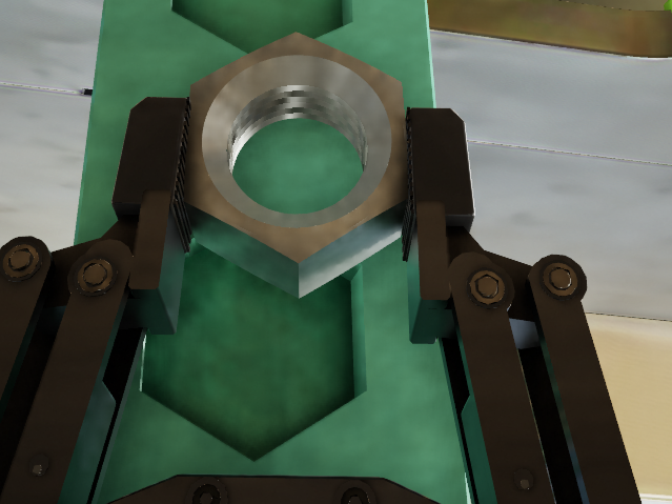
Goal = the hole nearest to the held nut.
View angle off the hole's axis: 13 degrees
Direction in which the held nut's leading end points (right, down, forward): [-0.03, 0.53, 0.84]
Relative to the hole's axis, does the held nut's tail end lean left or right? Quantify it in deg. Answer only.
Left, 8 degrees
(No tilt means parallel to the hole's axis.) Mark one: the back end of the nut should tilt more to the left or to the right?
right
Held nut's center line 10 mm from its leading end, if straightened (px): (306, 163)
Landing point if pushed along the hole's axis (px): (285, 219)
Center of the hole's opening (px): (256, 324)
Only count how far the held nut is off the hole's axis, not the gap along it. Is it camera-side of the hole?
No.
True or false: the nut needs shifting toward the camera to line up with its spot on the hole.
True
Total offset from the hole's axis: 19 mm
